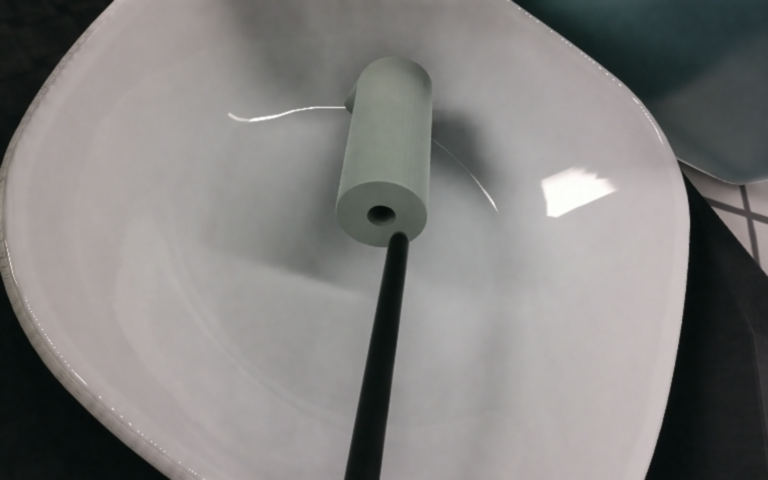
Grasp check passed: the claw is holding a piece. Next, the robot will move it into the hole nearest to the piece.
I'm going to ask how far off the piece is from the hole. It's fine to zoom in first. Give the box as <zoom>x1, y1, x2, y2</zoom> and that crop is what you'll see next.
<zoom>270, 160, 470, 360</zoom>
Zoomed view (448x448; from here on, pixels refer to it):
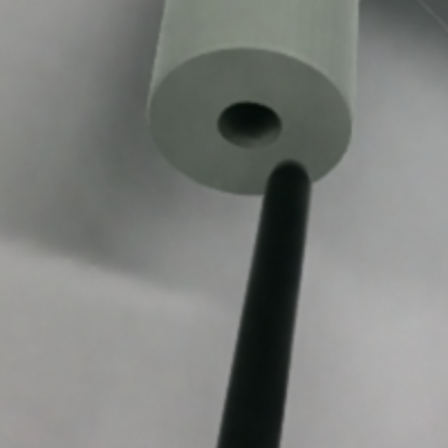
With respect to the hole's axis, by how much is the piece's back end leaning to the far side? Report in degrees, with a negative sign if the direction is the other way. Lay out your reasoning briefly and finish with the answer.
Leading end at (291, 169)
10 mm back along its center line: (277, 260)
If it were straight, that would be at (284, 264)
The difference has a component of 2.4 px to the near side
At about 8.75 px/mm, that's 2.4 / 8.75 = 0.3 mm
Its back end leans asin(0.3 / 10) = 2° that way, so its leading end points to the far side
Answer: -2
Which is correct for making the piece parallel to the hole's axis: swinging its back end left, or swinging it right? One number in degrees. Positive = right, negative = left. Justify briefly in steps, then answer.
Leading end at (291, 169)
10 mm back along its center line: (277, 260)
If it were straight, that would be at (284, 264)
The difference has a component of 7.4 px left
At about 13.33 px/mm, that's 7.4 / 13.33 = 0.6 mm
Its back end leans asin(0.6 / 10) = 3° that way, so its leading end points right
Answer: 3
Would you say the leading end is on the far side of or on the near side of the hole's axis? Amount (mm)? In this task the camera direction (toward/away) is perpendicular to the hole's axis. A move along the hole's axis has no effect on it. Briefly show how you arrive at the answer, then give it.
Leading end at (291, 169), hole at (249, 125)
Gap along the axis ≈ 2.8 mm
Pushed straight in, it lands at (293, 145)
Its miss has a component of 15.5 px to the far side
Scale that way ≈ 8.89 px/mm
Offset = 15.5 / 8.89 = 1.7 mm
Answer: 1.7 mm to the far side
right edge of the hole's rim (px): (282, 128)
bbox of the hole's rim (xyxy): [217, 101, 281, 148]
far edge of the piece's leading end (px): (290, 185)
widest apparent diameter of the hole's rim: 65 px
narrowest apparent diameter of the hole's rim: 46 px
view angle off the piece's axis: 44°
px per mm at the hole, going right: 12.5
